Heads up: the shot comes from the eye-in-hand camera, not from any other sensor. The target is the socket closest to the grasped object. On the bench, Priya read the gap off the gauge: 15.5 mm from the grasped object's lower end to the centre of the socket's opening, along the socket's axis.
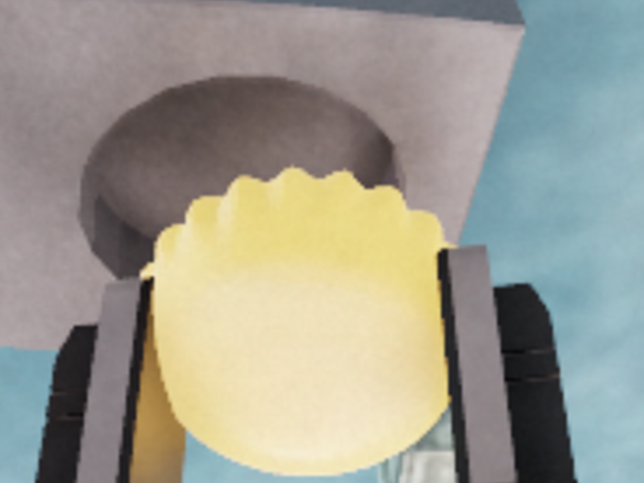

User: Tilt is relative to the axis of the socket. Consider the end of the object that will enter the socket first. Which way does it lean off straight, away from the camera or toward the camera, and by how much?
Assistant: Away from the camera, 9.2°
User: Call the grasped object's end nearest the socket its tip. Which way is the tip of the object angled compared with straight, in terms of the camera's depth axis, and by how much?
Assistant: Away from the camera, 9.2°
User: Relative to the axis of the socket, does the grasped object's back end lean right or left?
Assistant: Left
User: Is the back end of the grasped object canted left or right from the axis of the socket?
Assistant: Left
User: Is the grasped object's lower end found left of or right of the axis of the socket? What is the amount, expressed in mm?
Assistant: Right, 8.6 mm
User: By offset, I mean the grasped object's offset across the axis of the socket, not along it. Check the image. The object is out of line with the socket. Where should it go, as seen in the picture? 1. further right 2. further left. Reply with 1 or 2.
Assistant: 2
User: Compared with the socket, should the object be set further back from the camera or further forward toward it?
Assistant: Further forward
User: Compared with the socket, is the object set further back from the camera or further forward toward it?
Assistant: Further back
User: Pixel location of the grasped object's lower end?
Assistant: (308, 296)
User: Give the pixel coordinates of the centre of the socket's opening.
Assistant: (242, 207)
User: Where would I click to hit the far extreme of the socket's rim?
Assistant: (252, 317)
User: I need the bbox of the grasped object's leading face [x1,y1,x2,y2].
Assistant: [152, 163, 464, 410]
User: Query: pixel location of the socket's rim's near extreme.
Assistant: (229, 74)
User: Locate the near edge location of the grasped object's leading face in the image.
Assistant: (304, 161)
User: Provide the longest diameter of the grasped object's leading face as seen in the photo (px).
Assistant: 313 px
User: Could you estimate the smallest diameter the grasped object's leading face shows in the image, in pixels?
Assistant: 246 px
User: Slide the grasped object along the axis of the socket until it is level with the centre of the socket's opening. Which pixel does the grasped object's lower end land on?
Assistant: (301, 220)
